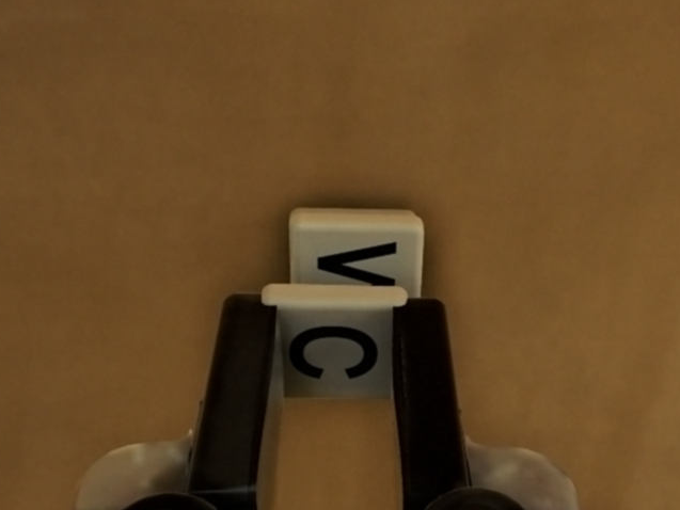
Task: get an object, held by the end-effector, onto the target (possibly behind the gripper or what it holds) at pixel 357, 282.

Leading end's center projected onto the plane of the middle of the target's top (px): [336, 281]
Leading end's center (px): [334, 332]
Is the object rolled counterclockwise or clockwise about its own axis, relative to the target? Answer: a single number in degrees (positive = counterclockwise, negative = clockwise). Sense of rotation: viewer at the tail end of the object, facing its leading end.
-0.7
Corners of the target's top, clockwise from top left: [291, 223], [425, 226], [418, 336], [294, 334]
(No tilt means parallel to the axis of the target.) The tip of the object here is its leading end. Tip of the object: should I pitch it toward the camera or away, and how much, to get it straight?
Away, 10.7°
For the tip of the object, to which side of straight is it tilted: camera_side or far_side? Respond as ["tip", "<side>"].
["tip", "camera_side"]
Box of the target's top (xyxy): [291, 223, 425, 336]
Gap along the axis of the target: 13.4 mm
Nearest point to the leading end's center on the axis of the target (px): [357, 334]
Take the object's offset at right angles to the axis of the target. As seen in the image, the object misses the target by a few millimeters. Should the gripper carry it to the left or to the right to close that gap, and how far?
To the right, 3.1 mm
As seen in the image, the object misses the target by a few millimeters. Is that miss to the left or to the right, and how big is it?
To the left, 3.1 mm
